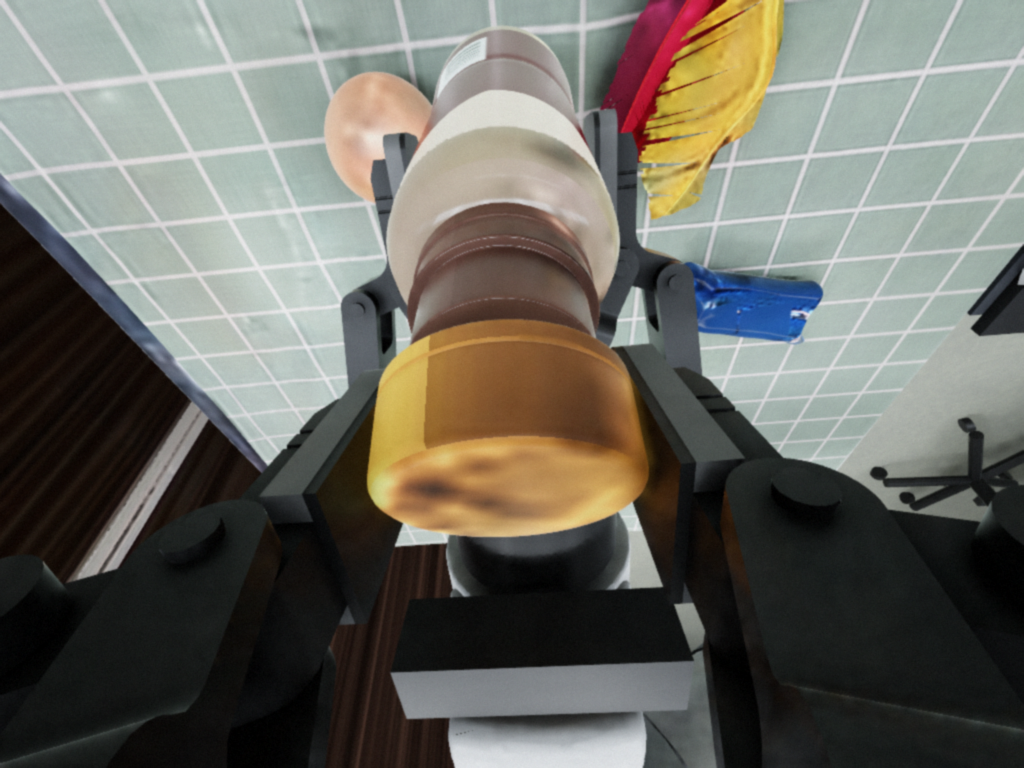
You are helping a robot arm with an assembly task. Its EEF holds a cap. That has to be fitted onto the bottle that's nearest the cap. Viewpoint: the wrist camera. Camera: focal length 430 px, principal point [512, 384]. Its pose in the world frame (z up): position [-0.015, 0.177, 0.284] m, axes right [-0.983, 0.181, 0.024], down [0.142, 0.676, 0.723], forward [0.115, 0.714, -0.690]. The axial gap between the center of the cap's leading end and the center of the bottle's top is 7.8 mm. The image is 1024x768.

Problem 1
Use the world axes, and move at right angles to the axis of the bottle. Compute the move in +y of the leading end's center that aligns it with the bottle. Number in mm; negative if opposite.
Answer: +2
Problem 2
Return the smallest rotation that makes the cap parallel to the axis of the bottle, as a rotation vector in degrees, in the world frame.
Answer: [9, 0, 0]
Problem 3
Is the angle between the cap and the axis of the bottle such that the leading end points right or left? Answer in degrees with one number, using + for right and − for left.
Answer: -1
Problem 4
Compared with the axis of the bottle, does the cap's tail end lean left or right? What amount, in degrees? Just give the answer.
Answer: 1 degree right
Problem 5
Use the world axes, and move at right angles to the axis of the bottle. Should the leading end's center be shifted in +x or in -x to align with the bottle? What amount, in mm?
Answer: 1 mm +x
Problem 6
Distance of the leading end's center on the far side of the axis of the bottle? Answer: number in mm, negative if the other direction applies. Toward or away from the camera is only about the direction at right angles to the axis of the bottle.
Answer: -2
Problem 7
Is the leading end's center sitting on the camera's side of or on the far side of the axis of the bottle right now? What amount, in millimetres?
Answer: 2 mm to the camera's side
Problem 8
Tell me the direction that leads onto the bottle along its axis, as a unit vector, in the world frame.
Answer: [0.00, 0.00, -1.00]
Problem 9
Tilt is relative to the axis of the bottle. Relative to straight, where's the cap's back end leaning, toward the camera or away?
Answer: It's leaning away from the camera.
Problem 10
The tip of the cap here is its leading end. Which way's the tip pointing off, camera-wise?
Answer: Toward the camera.
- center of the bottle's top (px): [503, 377]
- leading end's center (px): [505, 402]
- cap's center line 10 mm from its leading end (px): [507, 459]
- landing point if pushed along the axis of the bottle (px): [504, 368]
